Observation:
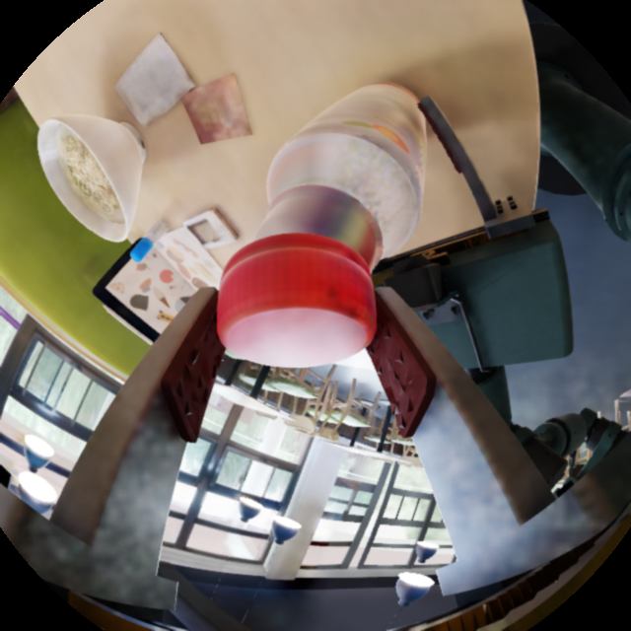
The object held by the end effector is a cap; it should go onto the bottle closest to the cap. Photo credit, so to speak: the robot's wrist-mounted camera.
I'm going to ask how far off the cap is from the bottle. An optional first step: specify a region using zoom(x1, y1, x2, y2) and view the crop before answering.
zoom(200, 180, 450, 430)
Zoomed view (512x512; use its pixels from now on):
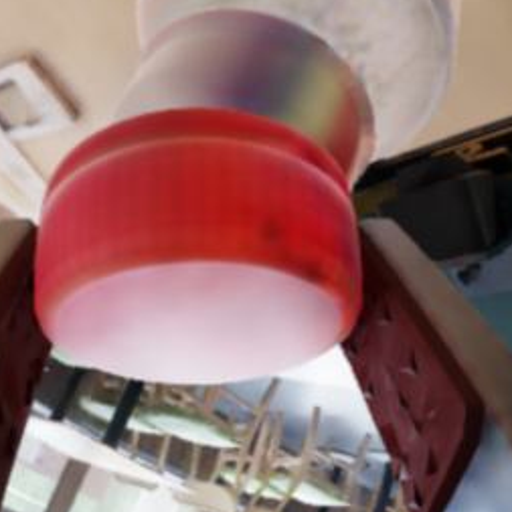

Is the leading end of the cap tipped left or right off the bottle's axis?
left

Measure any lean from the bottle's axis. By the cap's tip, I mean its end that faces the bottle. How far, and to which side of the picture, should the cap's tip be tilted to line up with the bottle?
21° to the right

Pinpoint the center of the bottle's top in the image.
(221, 176)

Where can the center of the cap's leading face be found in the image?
(197, 219)

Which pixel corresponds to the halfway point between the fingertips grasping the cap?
(196, 275)

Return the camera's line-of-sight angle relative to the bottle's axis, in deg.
52°

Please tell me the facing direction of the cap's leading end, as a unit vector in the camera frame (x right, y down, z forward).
[-0.05, -0.87, 0.50]

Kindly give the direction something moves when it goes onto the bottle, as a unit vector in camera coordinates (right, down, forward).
[0.33, -0.81, 0.48]

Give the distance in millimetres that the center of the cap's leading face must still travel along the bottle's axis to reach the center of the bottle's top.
8.4 mm

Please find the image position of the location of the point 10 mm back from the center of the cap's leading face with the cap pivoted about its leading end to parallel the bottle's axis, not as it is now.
(167, 279)

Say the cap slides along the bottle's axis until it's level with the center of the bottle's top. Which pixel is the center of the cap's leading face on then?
(219, 174)

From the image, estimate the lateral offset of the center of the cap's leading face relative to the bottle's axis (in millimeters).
0.5 mm
